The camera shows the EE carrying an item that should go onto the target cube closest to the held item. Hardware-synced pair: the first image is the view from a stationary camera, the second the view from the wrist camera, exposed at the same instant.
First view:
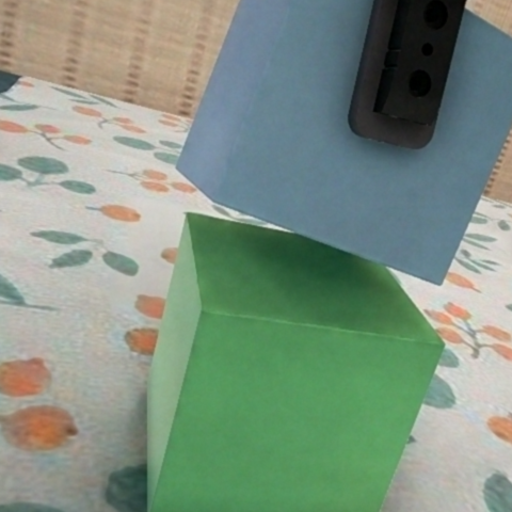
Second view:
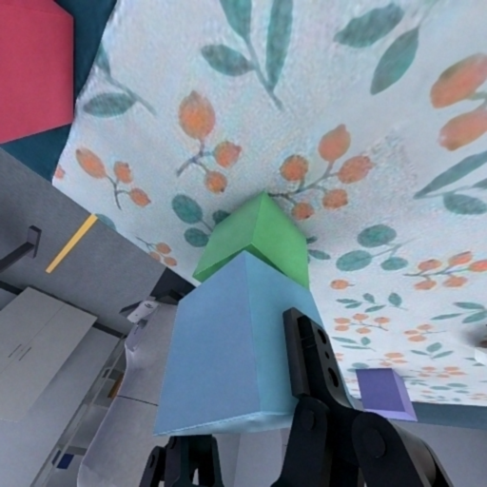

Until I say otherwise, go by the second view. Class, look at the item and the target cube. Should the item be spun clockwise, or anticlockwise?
clockwise
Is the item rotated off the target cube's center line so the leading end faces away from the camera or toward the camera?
away
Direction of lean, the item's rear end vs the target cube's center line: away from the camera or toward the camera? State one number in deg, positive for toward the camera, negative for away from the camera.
2
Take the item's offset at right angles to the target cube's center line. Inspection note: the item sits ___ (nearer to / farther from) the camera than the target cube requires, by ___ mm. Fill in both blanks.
Nearer to, 7.3 mm
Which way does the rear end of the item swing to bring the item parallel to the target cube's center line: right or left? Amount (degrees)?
left, 14°
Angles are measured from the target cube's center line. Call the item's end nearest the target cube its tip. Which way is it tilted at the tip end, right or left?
left
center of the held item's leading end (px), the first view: (297, 223)
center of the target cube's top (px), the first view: (305, 271)
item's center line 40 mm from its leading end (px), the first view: (346, 101)
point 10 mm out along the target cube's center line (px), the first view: (314, 242)
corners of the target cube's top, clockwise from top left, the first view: (185, 210), (372, 247), (448, 344), (200, 308)
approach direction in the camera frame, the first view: [-0.30, 0.90, 0.32]
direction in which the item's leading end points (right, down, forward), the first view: [-0.38, 0.92, 0.09]
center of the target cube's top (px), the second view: (248, 286)
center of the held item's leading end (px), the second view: (245, 296)
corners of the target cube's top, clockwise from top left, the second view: (190, 277), (251, 242), (311, 297), (247, 314)
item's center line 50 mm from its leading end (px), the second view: (253, 376)
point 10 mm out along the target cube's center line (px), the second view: (246, 297)
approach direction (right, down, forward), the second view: [0.18, -0.68, 0.71]
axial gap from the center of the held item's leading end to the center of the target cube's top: 13.3 mm
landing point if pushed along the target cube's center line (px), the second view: (248, 281)
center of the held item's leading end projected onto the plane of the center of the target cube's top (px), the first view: (285, 261)
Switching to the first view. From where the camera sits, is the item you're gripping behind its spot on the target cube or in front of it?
Behind
